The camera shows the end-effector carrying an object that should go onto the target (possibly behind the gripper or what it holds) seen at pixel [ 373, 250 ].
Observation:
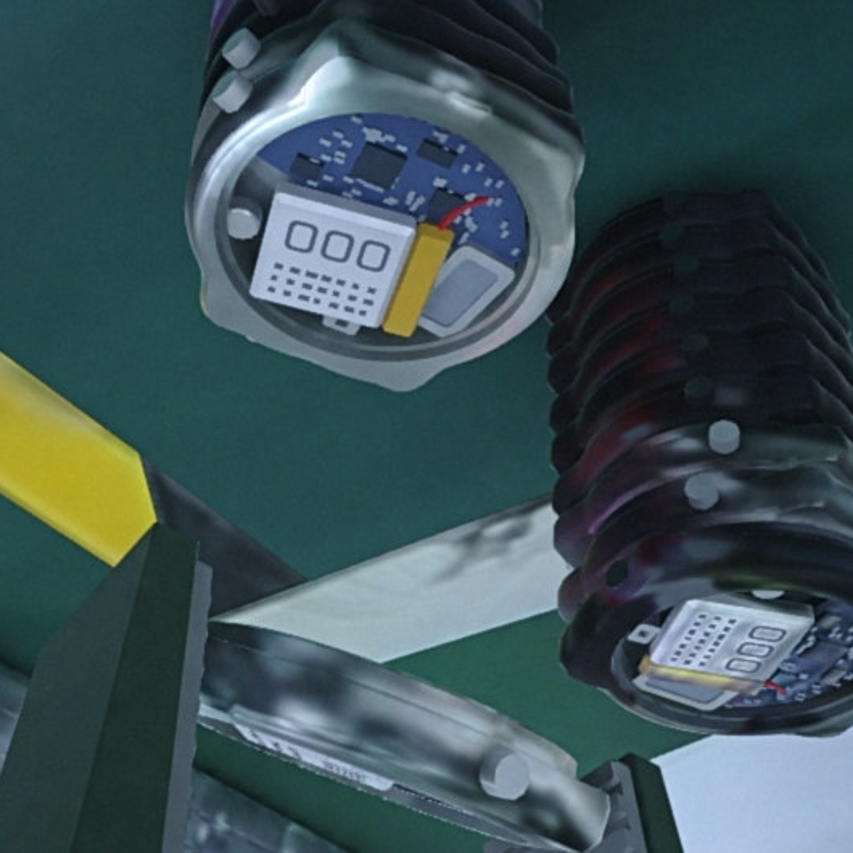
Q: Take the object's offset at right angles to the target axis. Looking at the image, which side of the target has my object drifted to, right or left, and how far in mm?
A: Right, 7.2 mm

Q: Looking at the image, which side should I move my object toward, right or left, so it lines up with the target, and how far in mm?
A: Left, 7.2 mm

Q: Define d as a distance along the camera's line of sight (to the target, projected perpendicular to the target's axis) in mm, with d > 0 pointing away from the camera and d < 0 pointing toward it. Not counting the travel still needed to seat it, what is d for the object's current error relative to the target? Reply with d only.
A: 23.1

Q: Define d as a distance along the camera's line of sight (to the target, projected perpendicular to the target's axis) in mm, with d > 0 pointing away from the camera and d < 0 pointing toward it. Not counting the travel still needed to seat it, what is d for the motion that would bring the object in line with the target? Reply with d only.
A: -23.1

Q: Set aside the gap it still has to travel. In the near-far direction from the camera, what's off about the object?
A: It's too far from the camera.

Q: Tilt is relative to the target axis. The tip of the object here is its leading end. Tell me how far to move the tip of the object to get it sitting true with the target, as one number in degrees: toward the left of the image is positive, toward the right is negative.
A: 13°

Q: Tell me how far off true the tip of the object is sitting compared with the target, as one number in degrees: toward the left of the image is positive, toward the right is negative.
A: -13°

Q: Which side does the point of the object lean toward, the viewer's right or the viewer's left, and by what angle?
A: The viewer's right, 13°

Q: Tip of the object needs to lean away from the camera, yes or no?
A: Yes

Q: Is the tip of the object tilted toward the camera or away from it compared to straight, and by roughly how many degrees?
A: Toward the camera, 21°

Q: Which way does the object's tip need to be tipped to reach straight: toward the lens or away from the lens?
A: Away from the lens, by 21°.
